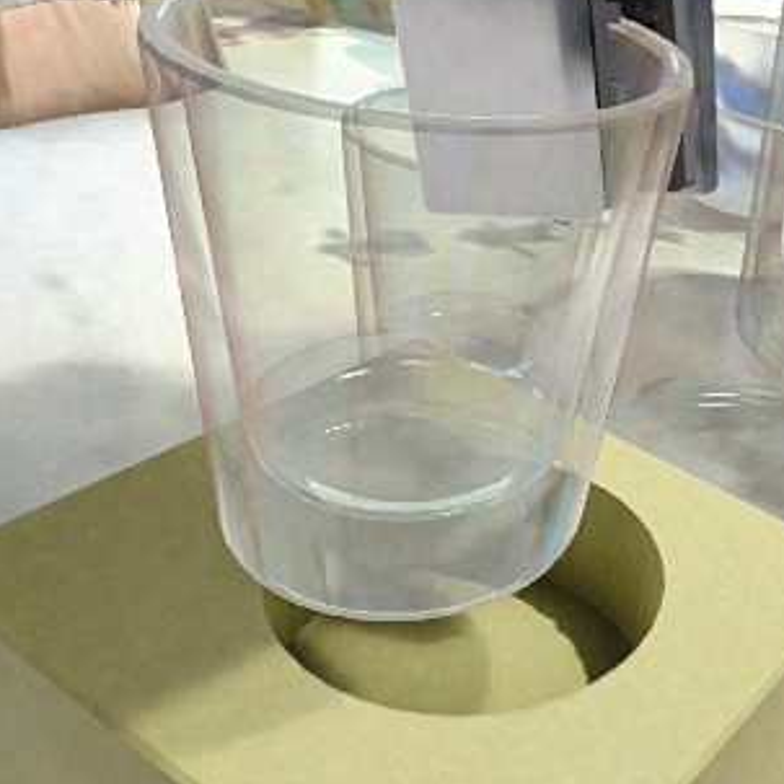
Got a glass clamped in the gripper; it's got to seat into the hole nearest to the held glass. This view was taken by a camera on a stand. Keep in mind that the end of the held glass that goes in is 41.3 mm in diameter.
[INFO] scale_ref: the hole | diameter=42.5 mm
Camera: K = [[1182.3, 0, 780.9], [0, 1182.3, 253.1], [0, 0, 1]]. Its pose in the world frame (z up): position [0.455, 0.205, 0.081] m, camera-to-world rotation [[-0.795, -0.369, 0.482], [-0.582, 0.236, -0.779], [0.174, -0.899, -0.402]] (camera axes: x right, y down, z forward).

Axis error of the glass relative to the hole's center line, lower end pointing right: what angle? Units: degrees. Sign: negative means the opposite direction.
0
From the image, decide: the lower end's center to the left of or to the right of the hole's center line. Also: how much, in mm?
7 mm left
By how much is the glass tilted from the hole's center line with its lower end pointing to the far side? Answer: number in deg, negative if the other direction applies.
0
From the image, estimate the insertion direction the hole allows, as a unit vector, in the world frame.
[0.00, 0.00, -1.00]
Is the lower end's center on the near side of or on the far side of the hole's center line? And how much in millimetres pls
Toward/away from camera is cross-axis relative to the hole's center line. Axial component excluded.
6 mm to the far side
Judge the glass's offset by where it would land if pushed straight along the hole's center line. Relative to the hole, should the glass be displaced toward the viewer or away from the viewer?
Toward the viewer
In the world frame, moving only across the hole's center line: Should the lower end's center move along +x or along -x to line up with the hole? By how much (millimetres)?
9 mm -x
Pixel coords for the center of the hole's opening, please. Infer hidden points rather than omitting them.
(472, 566)
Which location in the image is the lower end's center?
(408, 508)
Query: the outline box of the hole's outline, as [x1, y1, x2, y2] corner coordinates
[261, 453, 664, 716]
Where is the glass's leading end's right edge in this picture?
(579, 510)
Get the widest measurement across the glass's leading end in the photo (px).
356
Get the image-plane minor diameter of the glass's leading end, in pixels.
212
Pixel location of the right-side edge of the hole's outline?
(663, 566)
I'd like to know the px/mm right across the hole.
9.4
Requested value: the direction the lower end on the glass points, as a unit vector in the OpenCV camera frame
[-0.17, 0.90, 0.40]
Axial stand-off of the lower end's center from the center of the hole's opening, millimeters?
3 mm
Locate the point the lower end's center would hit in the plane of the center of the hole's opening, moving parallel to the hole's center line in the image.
(407, 533)
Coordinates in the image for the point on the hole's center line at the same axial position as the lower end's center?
(474, 540)
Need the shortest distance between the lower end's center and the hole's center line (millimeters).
9
